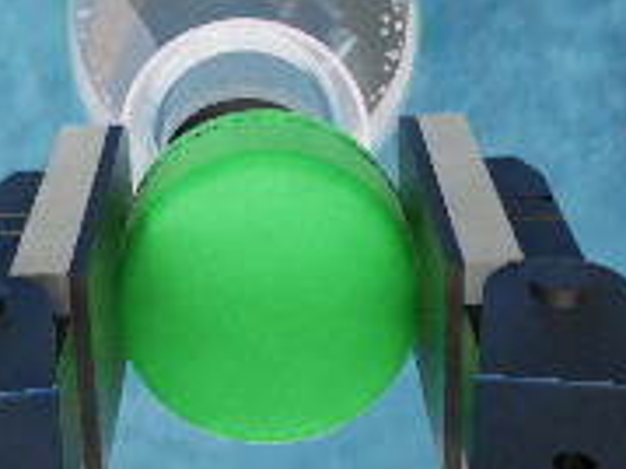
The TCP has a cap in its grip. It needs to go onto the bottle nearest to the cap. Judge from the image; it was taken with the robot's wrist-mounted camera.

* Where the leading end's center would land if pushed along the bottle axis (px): (262, 182)

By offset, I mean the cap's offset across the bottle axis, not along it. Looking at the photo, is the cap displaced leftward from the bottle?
No

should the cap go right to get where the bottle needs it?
no
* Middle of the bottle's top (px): (245, 184)

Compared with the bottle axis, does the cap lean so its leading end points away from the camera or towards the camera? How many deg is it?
Away, 3.4°

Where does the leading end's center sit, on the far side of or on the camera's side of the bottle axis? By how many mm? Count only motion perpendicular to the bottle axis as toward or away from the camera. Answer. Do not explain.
Camera's side, 0.1 mm
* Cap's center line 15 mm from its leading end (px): (267, 299)
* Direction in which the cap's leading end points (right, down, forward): [0.00, -0.19, 0.98]
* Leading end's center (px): (265, 249)
